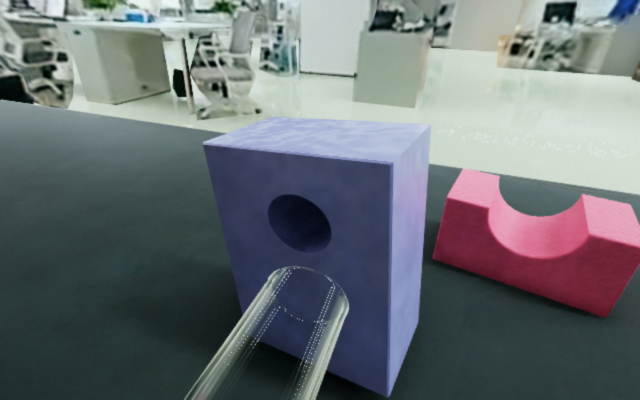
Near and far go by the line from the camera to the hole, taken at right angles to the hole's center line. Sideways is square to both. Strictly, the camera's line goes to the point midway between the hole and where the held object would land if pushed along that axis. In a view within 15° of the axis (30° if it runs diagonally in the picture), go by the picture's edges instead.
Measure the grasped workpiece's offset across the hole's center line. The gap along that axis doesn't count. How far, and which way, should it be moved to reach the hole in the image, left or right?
15 mm left
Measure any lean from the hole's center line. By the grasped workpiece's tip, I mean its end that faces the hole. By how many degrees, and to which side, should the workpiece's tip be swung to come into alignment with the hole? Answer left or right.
8 degrees, right
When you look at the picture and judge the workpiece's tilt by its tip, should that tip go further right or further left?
The tip should go further right.
